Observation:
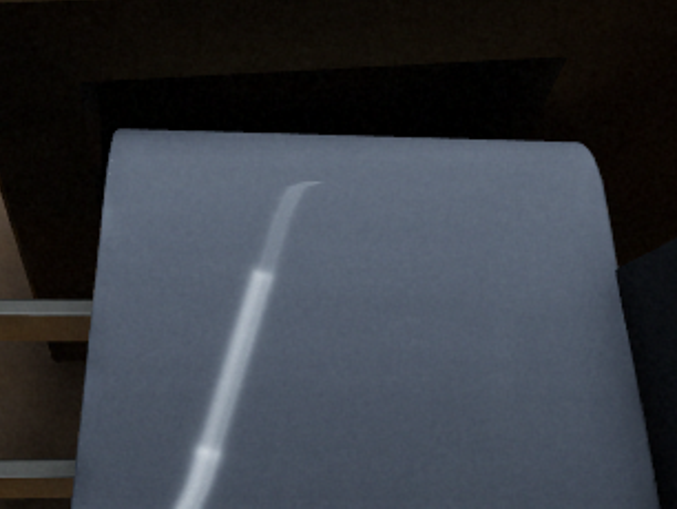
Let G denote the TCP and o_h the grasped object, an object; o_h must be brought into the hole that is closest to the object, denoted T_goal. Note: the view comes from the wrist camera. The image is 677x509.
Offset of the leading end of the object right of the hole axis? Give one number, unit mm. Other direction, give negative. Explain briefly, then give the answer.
Leading end at x=342, y=173, hole at x=319, y=144
Gap along the axis ≈ 2.1 mm
Pushed straight in, it lands at x=339, y=152
Its miss has a component of 19.0 px right
Scale that way ≈ 10.45 px/mm
Offset = 19.0 / 10.45 = 1.8 mm
Answer: 1.8
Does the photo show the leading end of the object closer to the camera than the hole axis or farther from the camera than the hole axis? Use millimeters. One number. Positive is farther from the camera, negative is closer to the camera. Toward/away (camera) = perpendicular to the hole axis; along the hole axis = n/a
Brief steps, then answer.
Leading end at x=342, y=173, hole at x=319, y=144
Gap along the axis ≈ 2.1 mm
Pushed straight in, it lands at x=339, y=152
Its miss has a component of 10.6 px farther from the camera
Scale that way ≈ 4.73 px/mm
Offset = 10.6 / 4.73 = 2.2 mm
Answer: 2.2
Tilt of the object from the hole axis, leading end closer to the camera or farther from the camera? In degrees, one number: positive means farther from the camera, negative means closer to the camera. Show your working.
Leading end at x=342, y=173
20 mm back along its center line: x=347, y=384
If it were straight, that would be at x=369, y=384
The difference has a component of 1.8 px closer to the camera
At about 3.33 px/mm, that's 1.8 / 3.33 = 0.5 mm
Its rear end leans asin(0.5 / 20) = 1° that way, so its leading end points farther from the camera
Answer: 1
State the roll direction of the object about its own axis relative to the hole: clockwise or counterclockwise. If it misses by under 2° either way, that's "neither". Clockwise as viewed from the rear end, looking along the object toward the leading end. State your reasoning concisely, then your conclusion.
Across its leading end, its midline runs from x=120, y=167 to x=551, y=178
Matched to the hole, that would run from x=120, y=169 to x=552, y=176
So it's rolled about 1° clockwise
Answer: neither
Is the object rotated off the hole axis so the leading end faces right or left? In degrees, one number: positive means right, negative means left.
5
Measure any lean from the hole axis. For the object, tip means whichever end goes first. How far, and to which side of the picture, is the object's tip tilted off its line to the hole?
5° to the right
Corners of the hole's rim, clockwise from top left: x=78, y=82, x=567, y=56, x=501, y=192, x=101, y=222
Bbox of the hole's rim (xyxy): [78, 56, 567, 222]
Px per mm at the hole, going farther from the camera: 4.8
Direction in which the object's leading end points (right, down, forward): [-0.05, -0.80, 0.59]
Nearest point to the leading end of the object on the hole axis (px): x=321, y=165
